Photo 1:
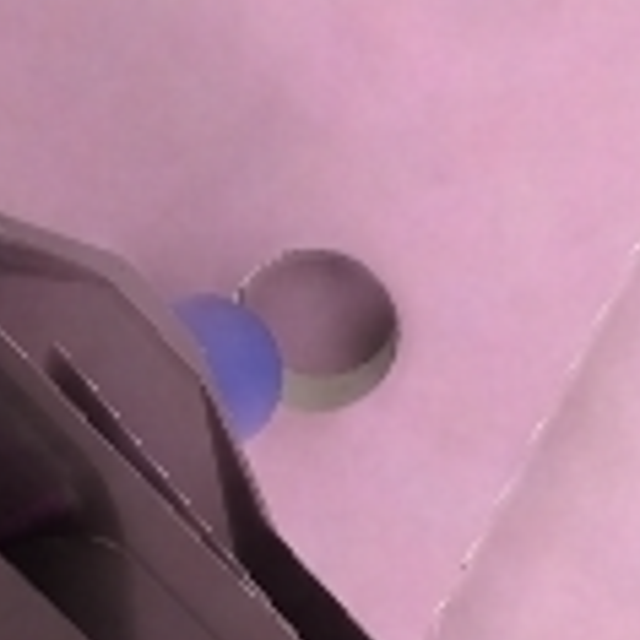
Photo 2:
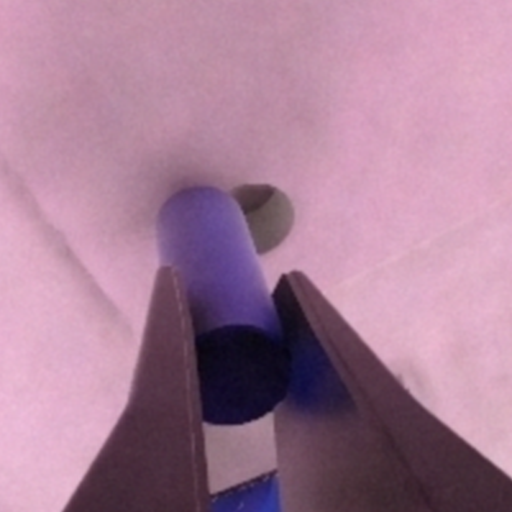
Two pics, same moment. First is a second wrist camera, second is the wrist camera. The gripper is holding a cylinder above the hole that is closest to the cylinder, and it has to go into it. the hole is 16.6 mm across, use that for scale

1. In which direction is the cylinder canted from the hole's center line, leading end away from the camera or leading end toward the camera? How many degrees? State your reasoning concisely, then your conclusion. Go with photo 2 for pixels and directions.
If it were straight, the cylinder would be seen about 38° from end-on
It's seen about 25° from end-on
Its rear end leans 38 - 25 = 13° toward the camera, so its leading end points away from the camera
Answer: Away, 13°
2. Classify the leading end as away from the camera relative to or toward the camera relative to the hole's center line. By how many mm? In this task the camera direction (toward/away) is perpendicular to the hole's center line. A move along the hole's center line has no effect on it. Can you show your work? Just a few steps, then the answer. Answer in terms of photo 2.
Photo 2: leading end at (199, 226), hole at (249, 222)
Photo 1: leading end at (206, 372), hole at (312, 331)
Let g be the gap along the axis, d the offset away from photo 2's camera, and s the offset to the right in photo 2
s ≈ -8.9 mm
In photo 2 it looks -2.0 mm out along the axis: 0.62 g + 0.78 d + 0.03 s = -2.0
In photo 1 it looks -9.3 mm across the axis (right is positive): 0.9 d + 0.43 s = -9.3
Solving: g = 4.9 mm, d = -6.1 mm
Answer: Toward, 6.1 mm
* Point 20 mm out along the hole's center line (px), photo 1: (300, 383)
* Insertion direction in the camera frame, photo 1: [0.19, -0.23, 0.96]
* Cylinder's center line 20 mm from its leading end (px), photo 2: (211, 277)
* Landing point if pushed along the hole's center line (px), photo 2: (195, 210)
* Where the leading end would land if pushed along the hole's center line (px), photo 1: (212, 360)
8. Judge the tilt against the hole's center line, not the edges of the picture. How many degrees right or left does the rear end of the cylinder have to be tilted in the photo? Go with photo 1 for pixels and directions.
10° right.
